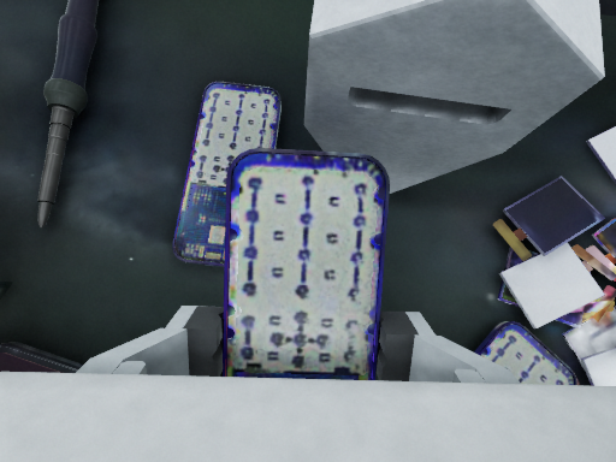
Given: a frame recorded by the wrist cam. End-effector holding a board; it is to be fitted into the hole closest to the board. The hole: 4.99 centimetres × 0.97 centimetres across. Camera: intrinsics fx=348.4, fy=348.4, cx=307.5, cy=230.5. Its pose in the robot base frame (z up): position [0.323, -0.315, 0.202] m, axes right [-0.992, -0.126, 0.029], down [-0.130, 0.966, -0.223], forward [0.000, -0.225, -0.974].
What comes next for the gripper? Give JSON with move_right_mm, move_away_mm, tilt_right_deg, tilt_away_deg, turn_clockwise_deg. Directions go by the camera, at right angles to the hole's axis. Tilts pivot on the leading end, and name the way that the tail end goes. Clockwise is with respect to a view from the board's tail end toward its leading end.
{"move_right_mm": 34.3, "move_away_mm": 5.1, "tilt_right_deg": -2, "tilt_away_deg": -20, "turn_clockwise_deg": -1}
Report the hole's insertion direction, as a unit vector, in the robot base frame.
[0.00, -1.00, 0.00]
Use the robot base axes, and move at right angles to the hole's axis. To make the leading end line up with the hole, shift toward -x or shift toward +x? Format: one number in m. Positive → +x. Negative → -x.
-0.0347
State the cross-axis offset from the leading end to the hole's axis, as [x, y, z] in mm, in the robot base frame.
[-34.7, 0.0, 0.0]
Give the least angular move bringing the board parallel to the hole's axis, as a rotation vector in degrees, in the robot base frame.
[20, 0, -5]
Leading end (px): (309, 151)
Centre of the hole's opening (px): (425, 107)
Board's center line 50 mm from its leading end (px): (302, 309)
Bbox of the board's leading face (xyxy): [244, 147, 373, 155]
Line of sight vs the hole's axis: 57°
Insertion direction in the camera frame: [0.13, -0.97, 0.23]
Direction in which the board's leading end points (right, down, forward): [0.05, -0.99, -0.12]
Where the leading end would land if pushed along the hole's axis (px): (317, 93)
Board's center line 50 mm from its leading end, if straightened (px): (286, 319)
